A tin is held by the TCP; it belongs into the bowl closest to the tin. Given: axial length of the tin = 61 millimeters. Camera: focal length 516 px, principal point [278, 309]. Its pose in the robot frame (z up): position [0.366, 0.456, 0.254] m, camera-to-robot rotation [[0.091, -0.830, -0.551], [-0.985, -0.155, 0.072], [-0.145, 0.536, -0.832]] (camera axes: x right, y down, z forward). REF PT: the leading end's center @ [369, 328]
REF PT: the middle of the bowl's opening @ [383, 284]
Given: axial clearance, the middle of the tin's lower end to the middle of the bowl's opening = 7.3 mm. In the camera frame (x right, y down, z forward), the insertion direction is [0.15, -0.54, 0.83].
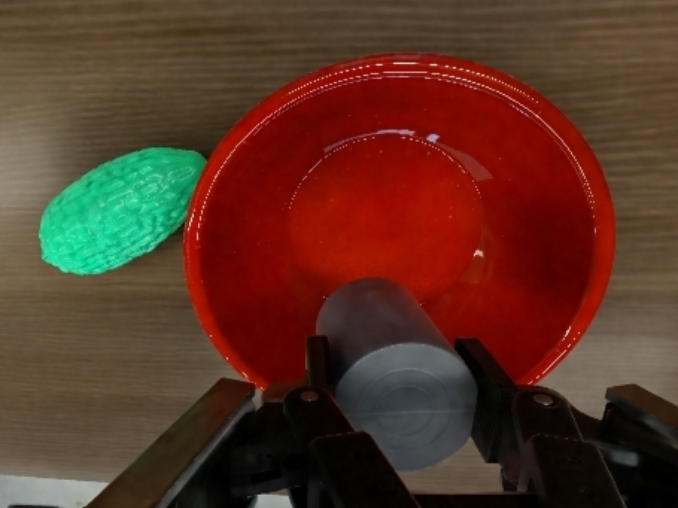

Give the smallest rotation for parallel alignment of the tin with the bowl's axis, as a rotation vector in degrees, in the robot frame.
[-7, -13, 0]
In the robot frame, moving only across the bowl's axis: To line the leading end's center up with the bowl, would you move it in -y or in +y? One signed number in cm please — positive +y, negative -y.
-0.23
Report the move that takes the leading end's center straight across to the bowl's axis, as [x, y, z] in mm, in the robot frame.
[16.6, -2.3, 0.0]
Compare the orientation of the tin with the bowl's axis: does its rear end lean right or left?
Right
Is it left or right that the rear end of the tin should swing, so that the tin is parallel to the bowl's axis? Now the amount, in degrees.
Left, 9°
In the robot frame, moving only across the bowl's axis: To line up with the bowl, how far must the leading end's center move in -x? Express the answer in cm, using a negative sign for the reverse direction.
-1.66
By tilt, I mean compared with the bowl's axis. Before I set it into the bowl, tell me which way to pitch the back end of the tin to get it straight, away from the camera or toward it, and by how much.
Away from the camera by 11°
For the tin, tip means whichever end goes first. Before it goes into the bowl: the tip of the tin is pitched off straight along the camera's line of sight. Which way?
Away from the lens
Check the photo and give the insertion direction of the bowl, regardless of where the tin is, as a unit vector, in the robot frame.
[0.00, 0.00, -1.00]
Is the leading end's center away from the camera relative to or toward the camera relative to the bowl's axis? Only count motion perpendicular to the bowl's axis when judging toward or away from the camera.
Away
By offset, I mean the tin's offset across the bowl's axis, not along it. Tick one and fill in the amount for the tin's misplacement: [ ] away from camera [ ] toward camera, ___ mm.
Away from camera, 15.7 mm
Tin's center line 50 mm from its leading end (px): [395, 393]
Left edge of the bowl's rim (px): [199, 290]
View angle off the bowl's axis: 30°
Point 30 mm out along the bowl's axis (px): [385, 328]
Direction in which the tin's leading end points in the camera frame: [0.00, -0.36, 0.93]
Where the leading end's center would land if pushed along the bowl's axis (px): [369, 318]
